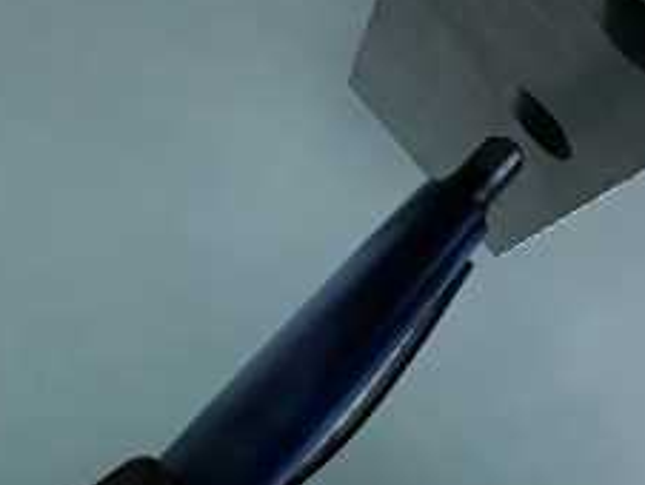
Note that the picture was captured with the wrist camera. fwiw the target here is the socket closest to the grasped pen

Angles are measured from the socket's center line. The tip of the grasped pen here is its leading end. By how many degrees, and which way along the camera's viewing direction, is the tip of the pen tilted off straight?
8° away from the camera

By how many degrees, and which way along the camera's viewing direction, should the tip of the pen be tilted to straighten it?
8° toward the camera

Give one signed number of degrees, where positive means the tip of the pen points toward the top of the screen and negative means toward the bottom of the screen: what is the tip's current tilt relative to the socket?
8

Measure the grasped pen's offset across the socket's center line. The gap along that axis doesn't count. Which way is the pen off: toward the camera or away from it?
Away from the camera, 3.8 mm.

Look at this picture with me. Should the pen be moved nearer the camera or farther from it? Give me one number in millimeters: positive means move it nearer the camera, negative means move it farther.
+3.8 mm

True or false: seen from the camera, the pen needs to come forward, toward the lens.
True
